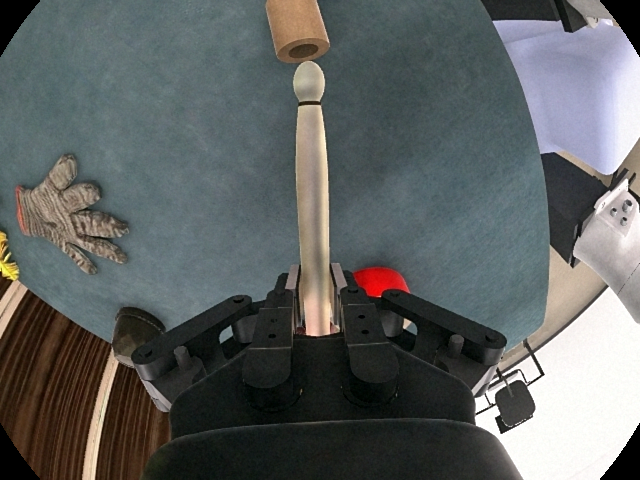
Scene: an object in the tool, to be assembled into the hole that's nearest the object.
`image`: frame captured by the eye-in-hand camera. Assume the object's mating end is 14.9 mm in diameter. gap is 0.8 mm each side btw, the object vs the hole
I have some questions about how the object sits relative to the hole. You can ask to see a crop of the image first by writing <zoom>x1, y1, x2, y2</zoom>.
<zoom>230, 0, 400, 170</zoom>
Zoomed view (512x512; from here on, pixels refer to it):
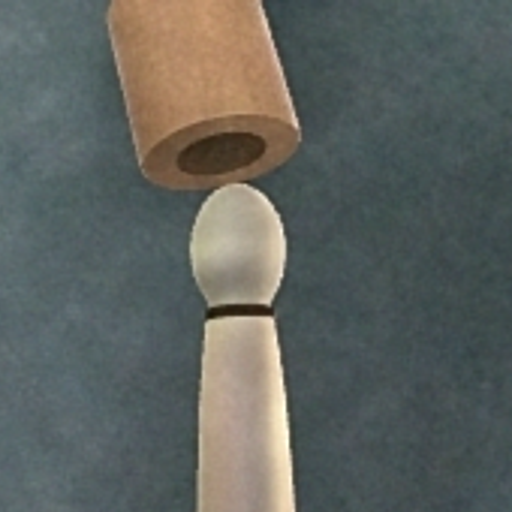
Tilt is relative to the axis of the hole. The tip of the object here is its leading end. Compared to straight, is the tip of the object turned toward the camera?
Yes
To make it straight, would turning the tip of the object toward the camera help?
No
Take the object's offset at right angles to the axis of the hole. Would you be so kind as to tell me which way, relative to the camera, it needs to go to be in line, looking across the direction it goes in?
Away from the camera
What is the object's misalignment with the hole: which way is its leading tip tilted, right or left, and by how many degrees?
Right, 11 degrees
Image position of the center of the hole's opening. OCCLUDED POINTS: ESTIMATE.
(221, 154)
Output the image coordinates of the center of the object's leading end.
(236, 185)
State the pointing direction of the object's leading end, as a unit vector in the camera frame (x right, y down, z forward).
[-0.03, -0.91, -0.41]
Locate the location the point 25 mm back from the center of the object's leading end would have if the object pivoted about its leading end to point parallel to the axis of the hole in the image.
(269, 321)
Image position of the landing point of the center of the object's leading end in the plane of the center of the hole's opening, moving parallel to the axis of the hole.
(220, 125)
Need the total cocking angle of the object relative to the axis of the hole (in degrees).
14
